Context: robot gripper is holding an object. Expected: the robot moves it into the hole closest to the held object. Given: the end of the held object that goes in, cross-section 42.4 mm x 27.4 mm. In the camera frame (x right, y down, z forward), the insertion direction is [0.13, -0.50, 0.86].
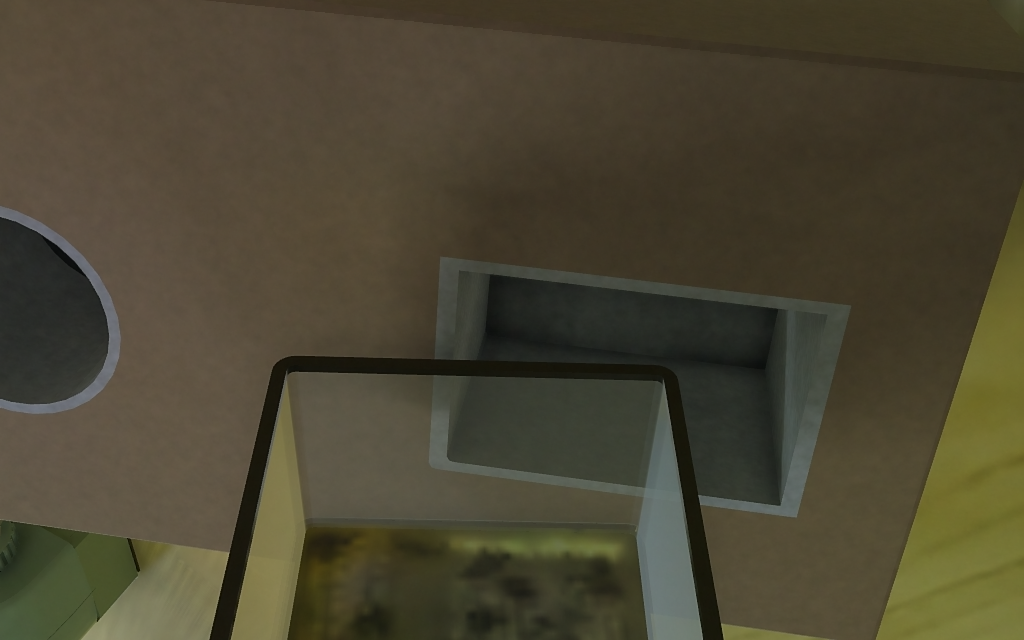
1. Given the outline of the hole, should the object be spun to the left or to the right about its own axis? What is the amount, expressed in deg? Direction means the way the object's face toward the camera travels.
right, 1 degree

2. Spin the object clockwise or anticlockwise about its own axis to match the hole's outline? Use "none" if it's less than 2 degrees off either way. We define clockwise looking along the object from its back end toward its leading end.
none

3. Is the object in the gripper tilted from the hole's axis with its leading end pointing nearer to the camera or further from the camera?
nearer

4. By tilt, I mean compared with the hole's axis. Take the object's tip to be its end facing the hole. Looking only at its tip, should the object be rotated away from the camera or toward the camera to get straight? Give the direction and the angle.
Away from the camera, 9°

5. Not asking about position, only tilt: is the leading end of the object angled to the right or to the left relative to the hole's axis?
left

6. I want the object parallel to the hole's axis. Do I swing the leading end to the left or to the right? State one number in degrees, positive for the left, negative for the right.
-9

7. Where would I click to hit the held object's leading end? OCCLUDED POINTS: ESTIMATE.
(471, 446)

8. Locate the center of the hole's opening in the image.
(624, 392)

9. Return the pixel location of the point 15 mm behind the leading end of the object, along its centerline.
(468, 553)

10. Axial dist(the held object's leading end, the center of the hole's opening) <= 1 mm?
no

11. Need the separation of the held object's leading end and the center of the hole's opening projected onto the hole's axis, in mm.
13.8 mm

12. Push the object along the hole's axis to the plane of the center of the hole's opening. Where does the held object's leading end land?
(489, 380)
